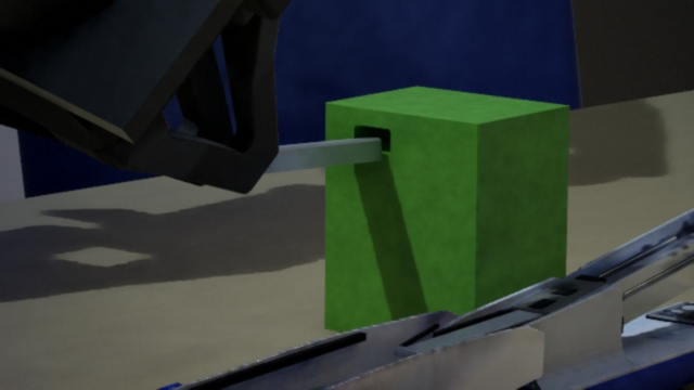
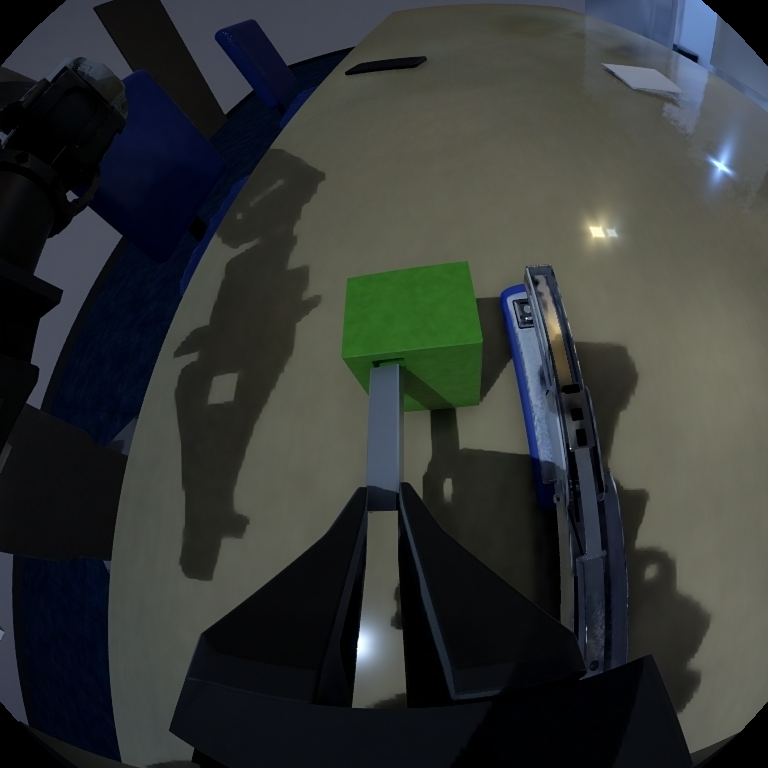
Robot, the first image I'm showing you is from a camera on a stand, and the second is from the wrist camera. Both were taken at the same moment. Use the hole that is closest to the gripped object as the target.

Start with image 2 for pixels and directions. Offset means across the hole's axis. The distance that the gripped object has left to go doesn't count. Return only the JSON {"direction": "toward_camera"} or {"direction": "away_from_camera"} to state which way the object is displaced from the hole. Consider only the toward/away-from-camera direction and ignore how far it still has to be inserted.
{"direction": "away_from_camera"}
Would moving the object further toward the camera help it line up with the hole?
Yes
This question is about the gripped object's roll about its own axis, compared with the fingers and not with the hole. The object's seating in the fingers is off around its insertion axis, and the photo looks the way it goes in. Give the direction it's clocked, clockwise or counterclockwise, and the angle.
counterclockwise, 22.1°
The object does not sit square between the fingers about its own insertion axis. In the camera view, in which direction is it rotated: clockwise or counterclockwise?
Counterclockwise
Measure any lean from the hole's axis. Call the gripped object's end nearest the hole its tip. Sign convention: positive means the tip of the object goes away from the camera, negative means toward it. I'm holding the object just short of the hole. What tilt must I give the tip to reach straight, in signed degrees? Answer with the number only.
-3.4
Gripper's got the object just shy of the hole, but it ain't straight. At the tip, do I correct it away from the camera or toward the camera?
Toward
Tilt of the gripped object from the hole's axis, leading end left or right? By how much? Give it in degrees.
1.0 deg right
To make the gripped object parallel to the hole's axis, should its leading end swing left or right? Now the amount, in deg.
1.0 deg left
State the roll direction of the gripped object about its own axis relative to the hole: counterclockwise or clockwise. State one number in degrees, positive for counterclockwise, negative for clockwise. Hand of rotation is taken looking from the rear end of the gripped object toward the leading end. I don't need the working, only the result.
8.1
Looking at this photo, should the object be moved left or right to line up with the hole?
It should be moved right.
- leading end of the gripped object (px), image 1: (364, 149)
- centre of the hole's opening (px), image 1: (372, 139)
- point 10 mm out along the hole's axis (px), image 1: (347, 144)
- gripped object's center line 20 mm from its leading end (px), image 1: (314, 154)
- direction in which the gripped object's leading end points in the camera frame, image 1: [0.64, -0.08, 0.76]
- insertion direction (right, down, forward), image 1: [0.64, -0.14, 0.76]
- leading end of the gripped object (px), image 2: (386, 370)
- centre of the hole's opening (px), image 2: (389, 363)
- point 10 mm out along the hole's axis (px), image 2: (389, 387)
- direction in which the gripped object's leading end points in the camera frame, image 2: [0.02, -0.88, 0.47]
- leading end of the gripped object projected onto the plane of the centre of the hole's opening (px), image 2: (386, 367)
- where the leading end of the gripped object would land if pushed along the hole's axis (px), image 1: (367, 149)
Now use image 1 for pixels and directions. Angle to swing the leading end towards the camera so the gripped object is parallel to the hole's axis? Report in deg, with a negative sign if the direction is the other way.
0.7
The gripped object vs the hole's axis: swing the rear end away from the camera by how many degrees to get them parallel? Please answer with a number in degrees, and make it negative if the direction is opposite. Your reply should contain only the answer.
0.7
